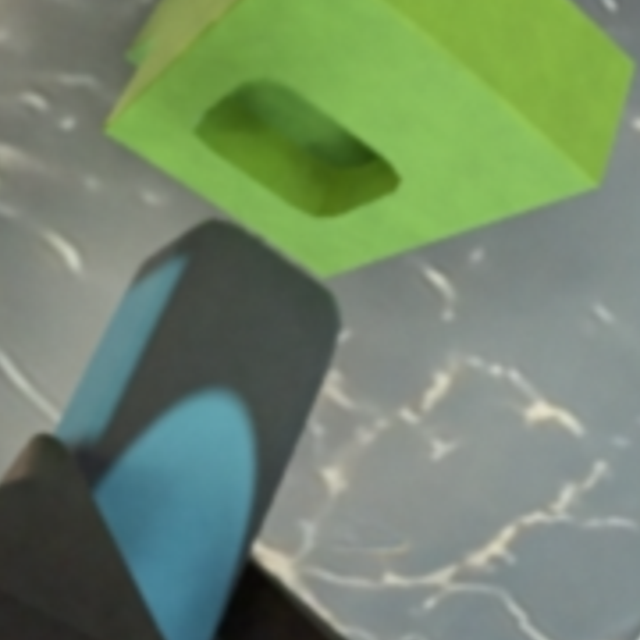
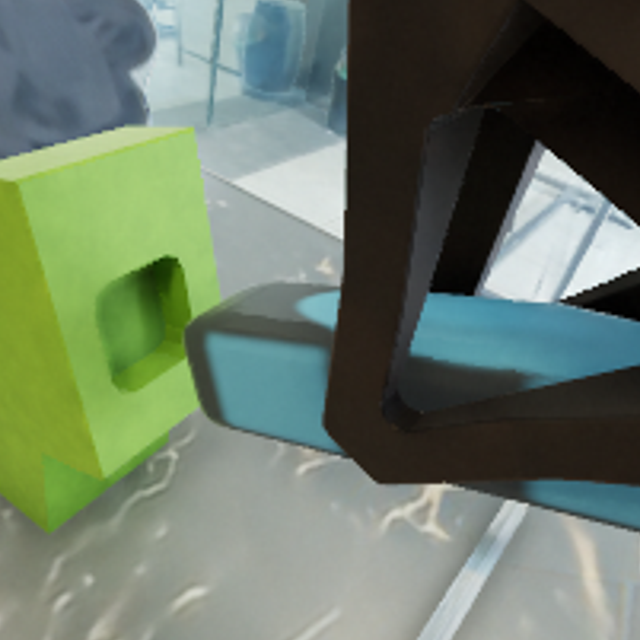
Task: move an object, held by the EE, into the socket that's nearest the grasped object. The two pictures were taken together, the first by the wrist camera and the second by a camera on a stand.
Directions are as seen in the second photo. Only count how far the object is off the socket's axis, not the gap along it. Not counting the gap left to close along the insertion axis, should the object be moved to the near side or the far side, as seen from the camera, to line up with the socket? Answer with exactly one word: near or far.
near

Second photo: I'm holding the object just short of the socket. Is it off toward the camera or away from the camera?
It's off away from the camera.

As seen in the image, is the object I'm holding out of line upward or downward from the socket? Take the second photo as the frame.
downward

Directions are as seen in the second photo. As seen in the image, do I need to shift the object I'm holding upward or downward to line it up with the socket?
upward

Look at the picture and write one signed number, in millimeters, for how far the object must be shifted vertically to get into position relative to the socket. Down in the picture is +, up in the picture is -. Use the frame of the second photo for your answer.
-1.5 mm

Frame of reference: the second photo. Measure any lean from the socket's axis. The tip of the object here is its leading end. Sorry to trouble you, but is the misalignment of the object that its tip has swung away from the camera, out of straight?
Yes

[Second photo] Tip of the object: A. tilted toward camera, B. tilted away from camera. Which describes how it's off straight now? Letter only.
B

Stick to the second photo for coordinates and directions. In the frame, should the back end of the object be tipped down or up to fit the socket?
down

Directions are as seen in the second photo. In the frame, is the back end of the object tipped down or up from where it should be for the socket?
up

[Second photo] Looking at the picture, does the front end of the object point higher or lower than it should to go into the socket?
lower
